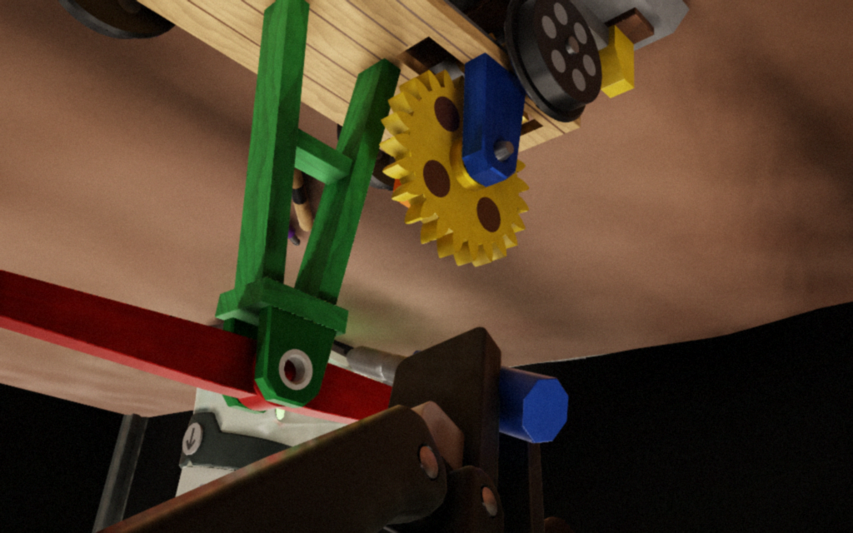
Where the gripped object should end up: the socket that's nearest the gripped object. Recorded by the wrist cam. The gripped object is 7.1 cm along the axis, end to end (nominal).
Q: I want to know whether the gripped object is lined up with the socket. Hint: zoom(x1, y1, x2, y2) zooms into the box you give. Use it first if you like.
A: zoom(260, 230, 470, 440)
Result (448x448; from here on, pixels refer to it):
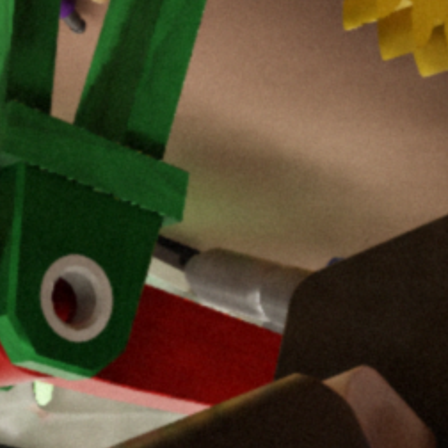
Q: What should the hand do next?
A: Tilt the gripped object's tail end 14° toward the top of the picture and 12° further from the camera, pivoting on its leading end. Shift the gripped object 2.3 mm further from the camera. Then push it straight in.
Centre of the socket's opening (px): (76, 298)
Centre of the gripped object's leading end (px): (199, 271)
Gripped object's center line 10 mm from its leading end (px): (242, 283)
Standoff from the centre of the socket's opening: 29.3 mm
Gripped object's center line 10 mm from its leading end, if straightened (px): (252, 259)
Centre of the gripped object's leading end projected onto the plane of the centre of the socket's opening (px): (63, 301)
